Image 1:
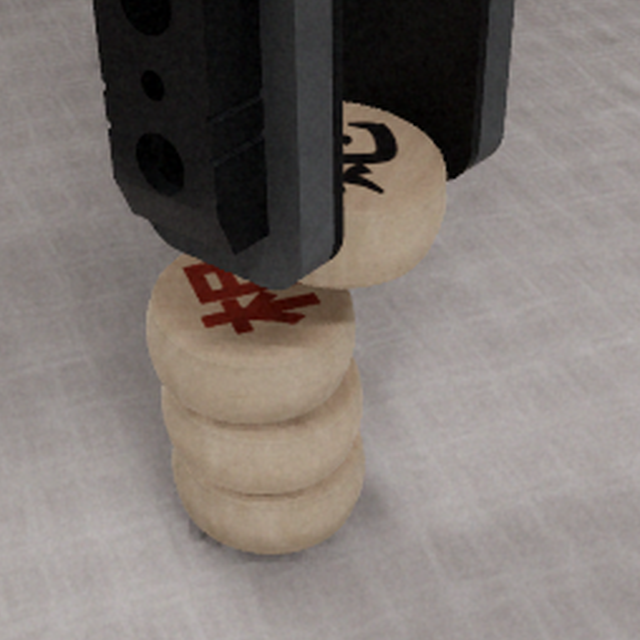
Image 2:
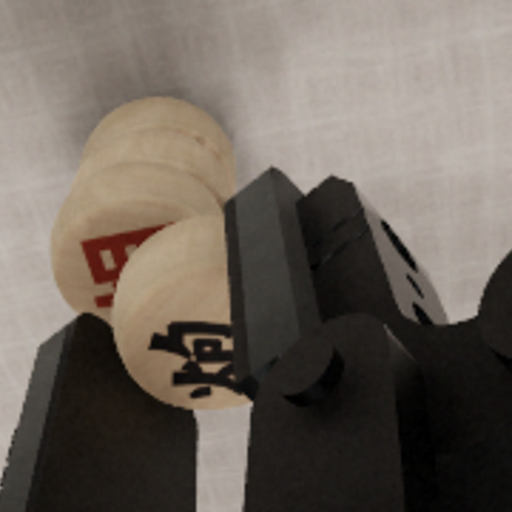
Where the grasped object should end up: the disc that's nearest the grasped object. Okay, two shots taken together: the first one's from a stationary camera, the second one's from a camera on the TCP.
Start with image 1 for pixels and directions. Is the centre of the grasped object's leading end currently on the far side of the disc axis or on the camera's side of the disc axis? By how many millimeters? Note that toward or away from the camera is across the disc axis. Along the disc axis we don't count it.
Far side, 4.1 mm

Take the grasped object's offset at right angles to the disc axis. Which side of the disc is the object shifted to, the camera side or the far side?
The far side, 4.1 mm.

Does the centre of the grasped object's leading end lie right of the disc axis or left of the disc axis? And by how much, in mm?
Right, 8.3 mm

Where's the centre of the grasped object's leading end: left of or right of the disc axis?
Right

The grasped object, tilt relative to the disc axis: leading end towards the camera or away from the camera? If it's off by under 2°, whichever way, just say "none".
none

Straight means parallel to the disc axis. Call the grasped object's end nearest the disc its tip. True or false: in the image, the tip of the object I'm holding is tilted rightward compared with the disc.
False

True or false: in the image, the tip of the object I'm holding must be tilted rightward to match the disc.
True

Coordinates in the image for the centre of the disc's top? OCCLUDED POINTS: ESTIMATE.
[250, 291]

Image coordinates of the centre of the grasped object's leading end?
[326, 229]

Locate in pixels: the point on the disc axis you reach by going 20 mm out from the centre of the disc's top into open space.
[254, 144]

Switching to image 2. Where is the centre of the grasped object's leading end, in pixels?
[209, 288]

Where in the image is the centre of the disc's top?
[139, 274]

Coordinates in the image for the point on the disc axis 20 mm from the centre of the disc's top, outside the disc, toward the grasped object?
[137, 379]

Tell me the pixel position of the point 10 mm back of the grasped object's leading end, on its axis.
[219, 340]

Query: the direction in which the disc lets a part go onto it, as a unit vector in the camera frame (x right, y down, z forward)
[0.00, -0.61, 0.79]

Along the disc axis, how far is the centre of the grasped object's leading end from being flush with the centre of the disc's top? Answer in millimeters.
6.3 mm

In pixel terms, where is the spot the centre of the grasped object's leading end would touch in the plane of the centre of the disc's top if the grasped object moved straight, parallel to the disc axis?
[207, 258]

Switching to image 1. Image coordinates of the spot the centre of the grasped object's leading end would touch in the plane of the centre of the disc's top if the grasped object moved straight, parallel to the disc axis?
[323, 273]

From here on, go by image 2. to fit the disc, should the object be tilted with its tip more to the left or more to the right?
right

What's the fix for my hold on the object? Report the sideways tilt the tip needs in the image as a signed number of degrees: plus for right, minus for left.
4.3°
